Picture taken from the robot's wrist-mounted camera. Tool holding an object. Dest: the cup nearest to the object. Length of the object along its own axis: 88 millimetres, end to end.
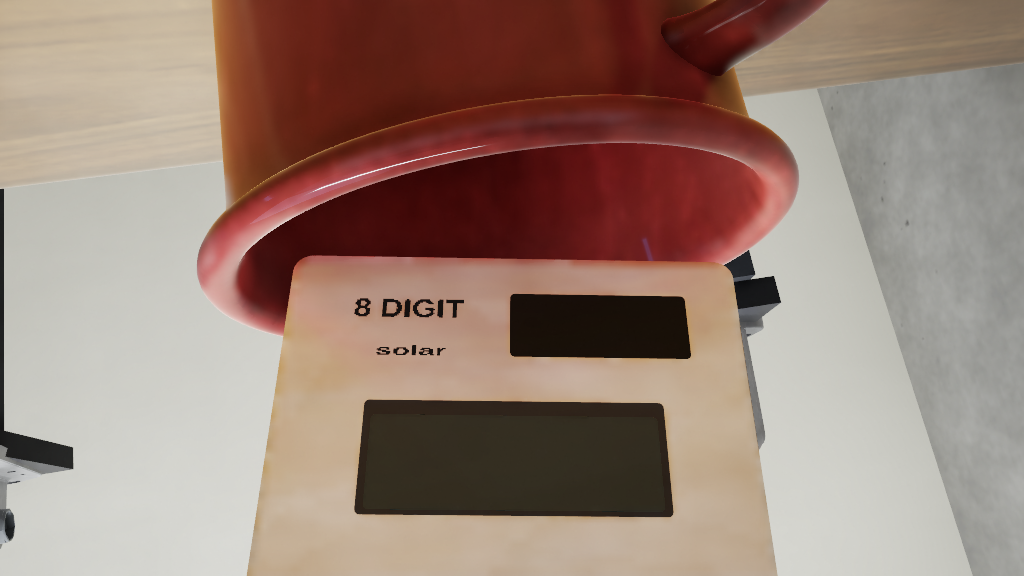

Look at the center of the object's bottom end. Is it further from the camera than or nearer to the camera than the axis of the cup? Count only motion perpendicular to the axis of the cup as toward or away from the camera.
Nearer

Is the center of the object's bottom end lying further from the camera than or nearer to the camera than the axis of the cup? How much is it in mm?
22.3 mm nearer

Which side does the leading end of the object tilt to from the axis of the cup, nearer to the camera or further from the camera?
Further

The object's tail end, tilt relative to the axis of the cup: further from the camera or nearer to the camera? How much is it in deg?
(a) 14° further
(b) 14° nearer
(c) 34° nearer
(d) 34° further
b

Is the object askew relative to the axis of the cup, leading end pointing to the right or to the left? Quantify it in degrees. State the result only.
10° right

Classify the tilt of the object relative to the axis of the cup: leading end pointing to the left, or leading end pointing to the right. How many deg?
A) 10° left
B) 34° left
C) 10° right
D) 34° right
C
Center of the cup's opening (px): [506, 269]
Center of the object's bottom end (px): [518, 265]
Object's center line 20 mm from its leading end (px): [514, 410]
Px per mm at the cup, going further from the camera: 1.9
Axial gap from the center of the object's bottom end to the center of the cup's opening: 6.7 mm
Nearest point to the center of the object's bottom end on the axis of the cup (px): [513, 310]
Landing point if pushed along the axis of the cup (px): [509, 218]
